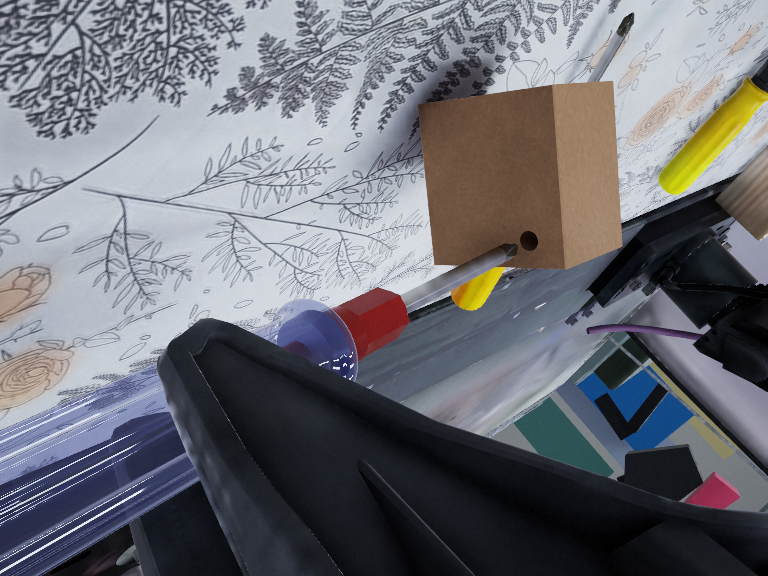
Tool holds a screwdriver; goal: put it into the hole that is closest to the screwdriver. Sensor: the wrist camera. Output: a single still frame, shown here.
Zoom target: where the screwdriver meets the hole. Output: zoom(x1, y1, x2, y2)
zoom(460, 190, 560, 290)
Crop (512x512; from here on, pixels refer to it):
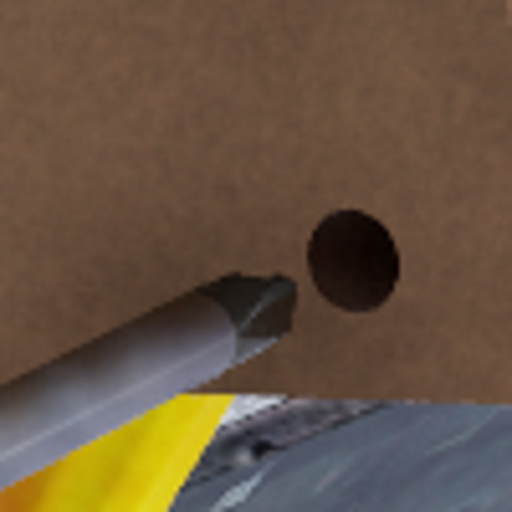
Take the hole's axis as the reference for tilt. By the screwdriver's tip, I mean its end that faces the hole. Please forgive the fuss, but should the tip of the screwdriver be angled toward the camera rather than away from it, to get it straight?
Yes
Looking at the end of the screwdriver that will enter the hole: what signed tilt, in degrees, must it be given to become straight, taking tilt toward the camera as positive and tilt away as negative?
2.3°
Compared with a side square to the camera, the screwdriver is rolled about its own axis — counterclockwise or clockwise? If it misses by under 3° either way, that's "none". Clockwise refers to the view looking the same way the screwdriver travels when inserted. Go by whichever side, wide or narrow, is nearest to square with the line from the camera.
clockwise
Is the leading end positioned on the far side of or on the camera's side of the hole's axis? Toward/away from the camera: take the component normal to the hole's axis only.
far side
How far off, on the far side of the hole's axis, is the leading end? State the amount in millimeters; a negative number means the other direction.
2
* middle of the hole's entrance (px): (353, 261)
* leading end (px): (289, 288)
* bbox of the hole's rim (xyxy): [307, 208, 399, 313]
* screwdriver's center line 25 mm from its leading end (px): (43, 414)
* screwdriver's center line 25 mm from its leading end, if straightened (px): (13, 381)
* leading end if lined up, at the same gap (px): (314, 273)
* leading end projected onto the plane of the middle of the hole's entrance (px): (327, 275)
